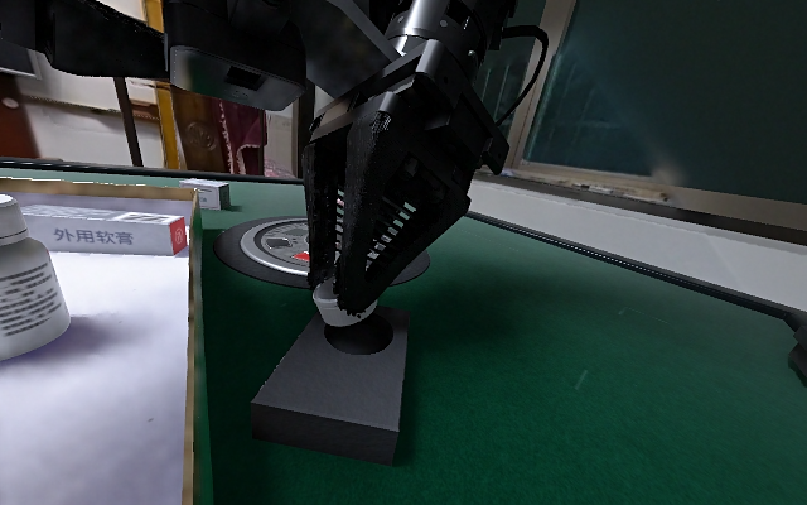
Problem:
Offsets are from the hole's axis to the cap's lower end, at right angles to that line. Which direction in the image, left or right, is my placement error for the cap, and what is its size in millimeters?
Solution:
Left, 5.9 mm
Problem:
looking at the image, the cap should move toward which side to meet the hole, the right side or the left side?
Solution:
the right side
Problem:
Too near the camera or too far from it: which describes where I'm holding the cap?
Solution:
Too far from it.
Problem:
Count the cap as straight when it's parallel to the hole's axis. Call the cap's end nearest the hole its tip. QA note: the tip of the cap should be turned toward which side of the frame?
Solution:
Left
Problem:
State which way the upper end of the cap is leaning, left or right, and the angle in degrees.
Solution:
Left, 22.0 degrees
